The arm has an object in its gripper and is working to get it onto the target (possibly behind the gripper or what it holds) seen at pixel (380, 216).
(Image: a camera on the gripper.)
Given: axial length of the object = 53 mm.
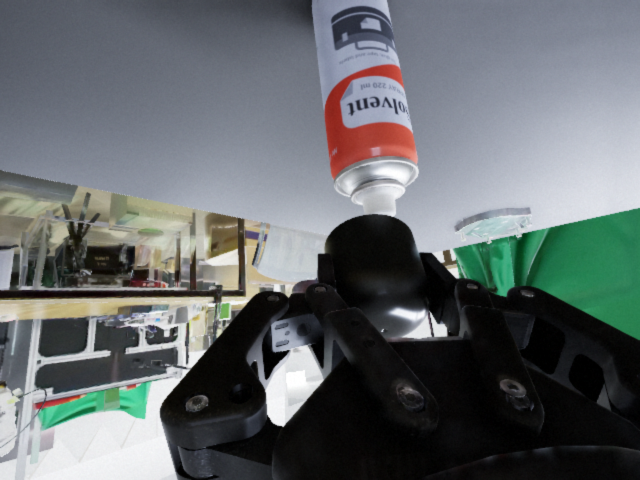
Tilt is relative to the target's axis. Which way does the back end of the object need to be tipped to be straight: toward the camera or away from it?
The back end needs to be tipped away from the camera.
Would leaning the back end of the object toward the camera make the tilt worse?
Yes
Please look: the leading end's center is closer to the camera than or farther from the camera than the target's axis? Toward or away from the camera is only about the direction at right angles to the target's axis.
Farther
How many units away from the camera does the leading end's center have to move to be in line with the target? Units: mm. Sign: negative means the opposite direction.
-3.0
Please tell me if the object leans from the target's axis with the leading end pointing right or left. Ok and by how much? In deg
Left, 3 degrees
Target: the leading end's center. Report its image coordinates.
(368, 247)
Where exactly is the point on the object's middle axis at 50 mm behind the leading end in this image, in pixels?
(383, 324)
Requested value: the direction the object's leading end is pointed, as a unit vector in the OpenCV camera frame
[-0.03, -0.71, 0.70]
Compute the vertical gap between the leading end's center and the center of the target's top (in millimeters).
16.6 mm
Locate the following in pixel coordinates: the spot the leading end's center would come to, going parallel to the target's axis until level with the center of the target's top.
(364, 220)
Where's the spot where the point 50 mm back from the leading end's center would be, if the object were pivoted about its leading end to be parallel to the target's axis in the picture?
(381, 336)
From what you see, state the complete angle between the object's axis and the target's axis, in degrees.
30 degrees
